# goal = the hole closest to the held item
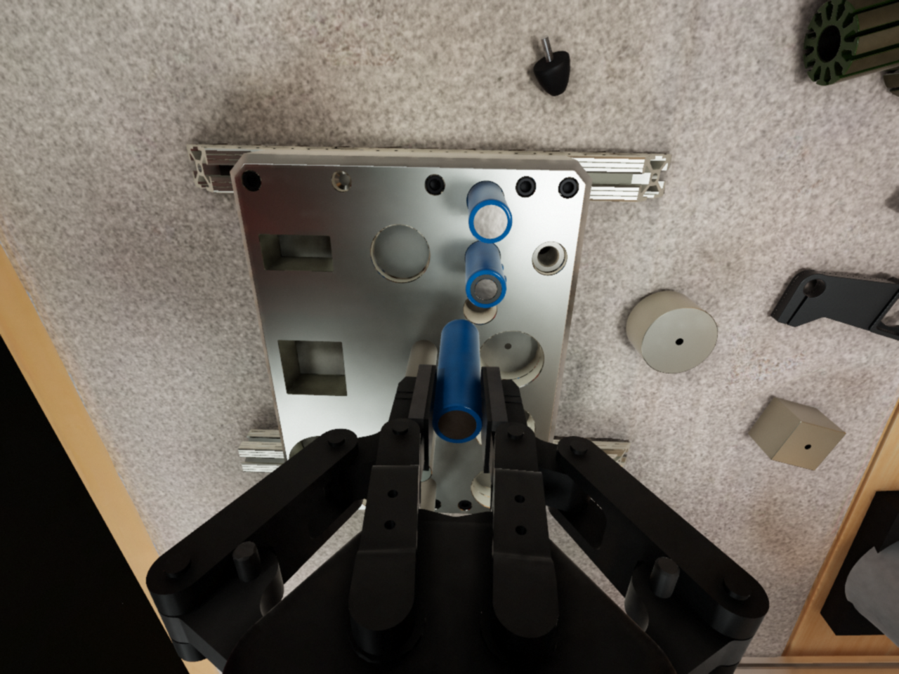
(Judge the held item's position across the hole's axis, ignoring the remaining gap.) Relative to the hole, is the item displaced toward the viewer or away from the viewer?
Toward the viewer
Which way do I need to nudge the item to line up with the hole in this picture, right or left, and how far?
Right, 10.9 mm
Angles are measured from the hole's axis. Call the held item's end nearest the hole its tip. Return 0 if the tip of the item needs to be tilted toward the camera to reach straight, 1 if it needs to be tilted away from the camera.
1
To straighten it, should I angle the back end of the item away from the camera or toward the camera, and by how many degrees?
Toward the camera, 4 degrees
